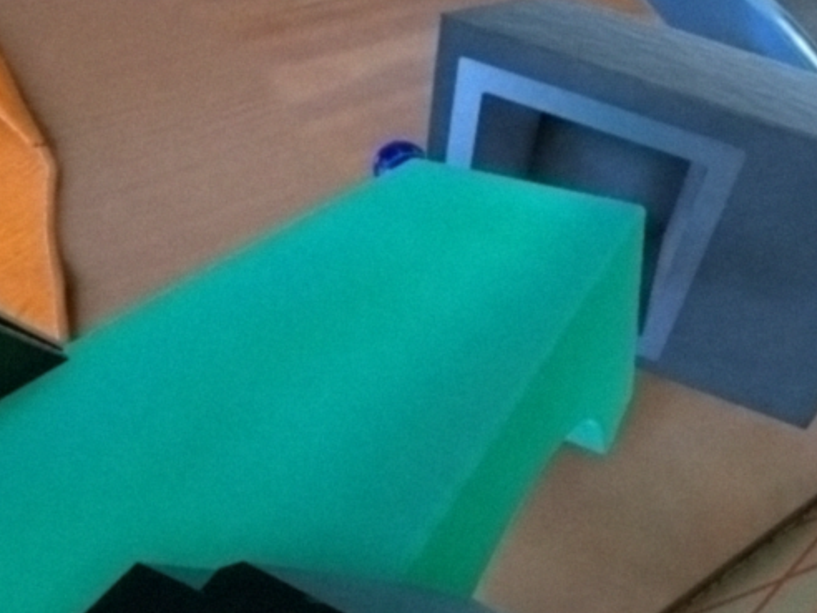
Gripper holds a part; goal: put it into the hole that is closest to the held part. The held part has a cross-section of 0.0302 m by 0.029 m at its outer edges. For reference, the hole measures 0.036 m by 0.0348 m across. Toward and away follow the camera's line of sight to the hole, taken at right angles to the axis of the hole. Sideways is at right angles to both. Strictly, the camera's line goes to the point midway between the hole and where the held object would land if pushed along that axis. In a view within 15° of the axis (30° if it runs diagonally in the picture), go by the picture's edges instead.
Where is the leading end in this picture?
(527, 277)
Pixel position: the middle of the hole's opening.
(568, 223)
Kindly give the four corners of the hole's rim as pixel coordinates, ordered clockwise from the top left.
(482, 90), (709, 166), (641, 337), (454, 269)
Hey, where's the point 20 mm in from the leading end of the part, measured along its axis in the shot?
(424, 397)
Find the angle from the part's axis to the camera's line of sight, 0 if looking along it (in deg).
47
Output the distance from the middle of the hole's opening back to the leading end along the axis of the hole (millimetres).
19.0
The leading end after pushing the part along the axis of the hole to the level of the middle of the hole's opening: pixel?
(568, 210)
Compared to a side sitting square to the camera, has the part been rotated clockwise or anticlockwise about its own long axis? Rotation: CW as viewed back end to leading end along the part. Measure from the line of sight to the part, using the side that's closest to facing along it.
Anticlockwise
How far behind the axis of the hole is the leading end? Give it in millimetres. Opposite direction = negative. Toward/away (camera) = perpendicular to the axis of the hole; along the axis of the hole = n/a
-2.2
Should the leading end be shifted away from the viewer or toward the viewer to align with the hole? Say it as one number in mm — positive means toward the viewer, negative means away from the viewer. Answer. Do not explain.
-2.2
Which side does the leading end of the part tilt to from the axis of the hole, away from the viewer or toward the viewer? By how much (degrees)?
6 degrees toward
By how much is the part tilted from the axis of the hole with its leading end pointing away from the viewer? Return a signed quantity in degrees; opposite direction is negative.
-6
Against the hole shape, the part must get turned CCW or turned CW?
CW
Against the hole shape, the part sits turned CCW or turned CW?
CCW
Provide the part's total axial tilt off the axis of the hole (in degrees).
10
